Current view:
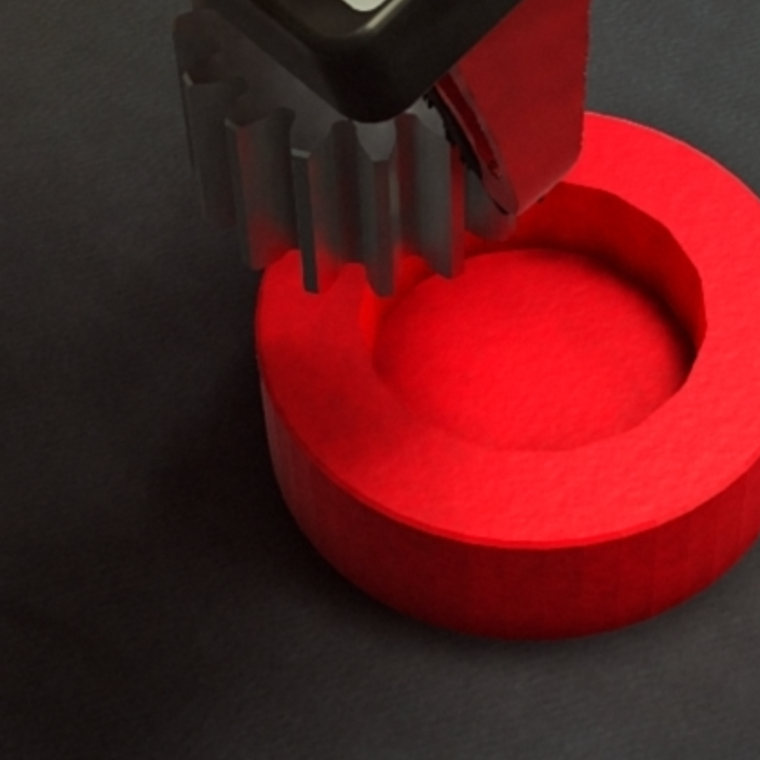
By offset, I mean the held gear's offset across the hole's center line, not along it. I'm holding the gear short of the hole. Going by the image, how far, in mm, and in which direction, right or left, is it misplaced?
20 mm, left
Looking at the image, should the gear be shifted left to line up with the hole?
No
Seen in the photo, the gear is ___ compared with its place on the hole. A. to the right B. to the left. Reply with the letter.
B
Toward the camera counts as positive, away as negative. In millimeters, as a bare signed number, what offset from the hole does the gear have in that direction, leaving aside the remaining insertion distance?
-3
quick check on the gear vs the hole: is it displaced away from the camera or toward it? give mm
away from the camera, 3 mm
